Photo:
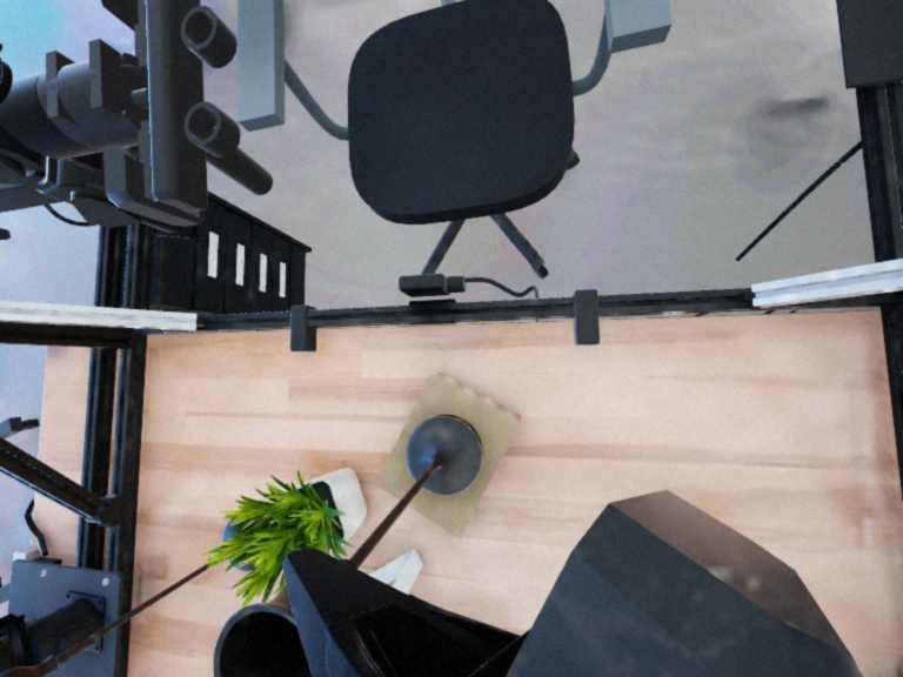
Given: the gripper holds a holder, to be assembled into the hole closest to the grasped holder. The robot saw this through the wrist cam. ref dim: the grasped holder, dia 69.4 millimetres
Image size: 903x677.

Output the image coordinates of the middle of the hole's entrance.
(447, 450)

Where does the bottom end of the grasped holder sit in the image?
(443, 454)

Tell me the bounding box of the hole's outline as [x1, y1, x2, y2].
[413, 414, 482, 486]

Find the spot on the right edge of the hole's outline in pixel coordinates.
(482, 452)

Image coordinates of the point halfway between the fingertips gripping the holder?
(277, 600)

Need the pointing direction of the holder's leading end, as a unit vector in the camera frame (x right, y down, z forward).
[0.18, 0.07, 0.98]

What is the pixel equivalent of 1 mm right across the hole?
1.0

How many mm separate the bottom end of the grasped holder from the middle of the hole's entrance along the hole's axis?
Hard to tell at this size: roughly 9 to 47 mm. A closer look would help.

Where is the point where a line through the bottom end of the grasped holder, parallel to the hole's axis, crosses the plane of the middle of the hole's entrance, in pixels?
(450, 446)

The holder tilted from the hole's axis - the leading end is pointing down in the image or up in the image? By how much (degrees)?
0°

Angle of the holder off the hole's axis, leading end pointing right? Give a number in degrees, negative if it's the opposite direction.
-1

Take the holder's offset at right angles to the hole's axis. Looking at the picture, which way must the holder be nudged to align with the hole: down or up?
Down

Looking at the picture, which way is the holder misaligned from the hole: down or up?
Up
